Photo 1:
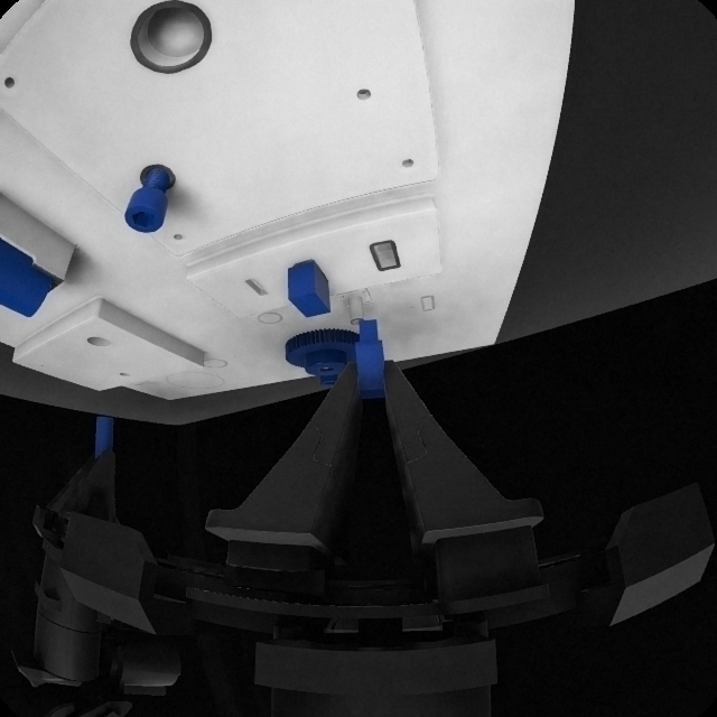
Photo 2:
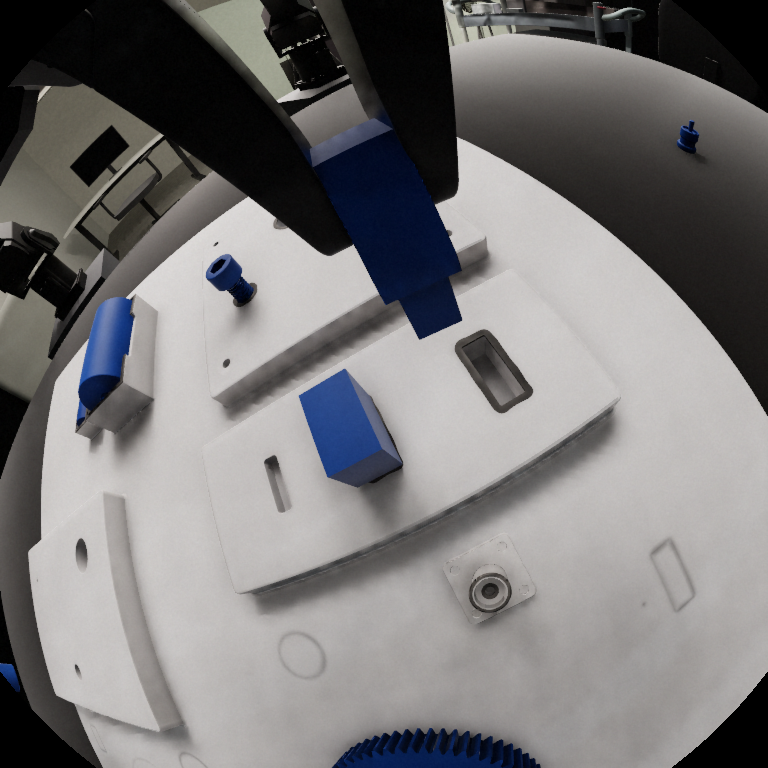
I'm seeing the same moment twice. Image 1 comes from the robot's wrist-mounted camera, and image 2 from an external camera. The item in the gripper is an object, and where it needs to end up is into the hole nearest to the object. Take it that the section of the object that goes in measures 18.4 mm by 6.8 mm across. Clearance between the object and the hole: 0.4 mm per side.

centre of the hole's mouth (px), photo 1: (385, 256)
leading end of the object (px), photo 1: (369, 331)
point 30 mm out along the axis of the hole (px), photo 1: (395, 315)
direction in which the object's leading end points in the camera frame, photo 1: [-0.03, -0.90, 0.43]
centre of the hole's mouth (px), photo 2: (492, 368)
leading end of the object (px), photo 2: (421, 291)
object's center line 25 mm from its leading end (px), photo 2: (352, 149)
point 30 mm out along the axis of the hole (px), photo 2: (489, 291)
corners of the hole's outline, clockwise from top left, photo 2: (460, 347), (484, 334), (526, 391), (500, 406)
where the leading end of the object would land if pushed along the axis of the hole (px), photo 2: (449, 383)
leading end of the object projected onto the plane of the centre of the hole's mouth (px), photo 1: (360, 259)
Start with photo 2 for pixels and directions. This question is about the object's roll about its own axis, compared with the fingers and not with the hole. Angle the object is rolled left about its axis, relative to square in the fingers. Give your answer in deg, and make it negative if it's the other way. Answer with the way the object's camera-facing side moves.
-0.6
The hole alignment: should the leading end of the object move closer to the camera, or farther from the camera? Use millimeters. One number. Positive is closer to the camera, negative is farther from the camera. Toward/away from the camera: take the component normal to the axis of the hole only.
-2
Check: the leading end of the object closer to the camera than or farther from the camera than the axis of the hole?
closer
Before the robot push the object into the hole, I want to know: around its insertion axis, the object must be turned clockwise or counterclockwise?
Counterclockwise
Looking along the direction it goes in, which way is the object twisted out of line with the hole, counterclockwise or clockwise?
It's twisted 8.1° clockwise out of line.
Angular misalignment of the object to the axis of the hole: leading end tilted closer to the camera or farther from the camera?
closer
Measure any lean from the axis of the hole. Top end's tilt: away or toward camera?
away
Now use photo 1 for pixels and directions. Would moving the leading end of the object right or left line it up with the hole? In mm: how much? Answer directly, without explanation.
right, 11 mm
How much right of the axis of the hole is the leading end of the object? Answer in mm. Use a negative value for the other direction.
-11
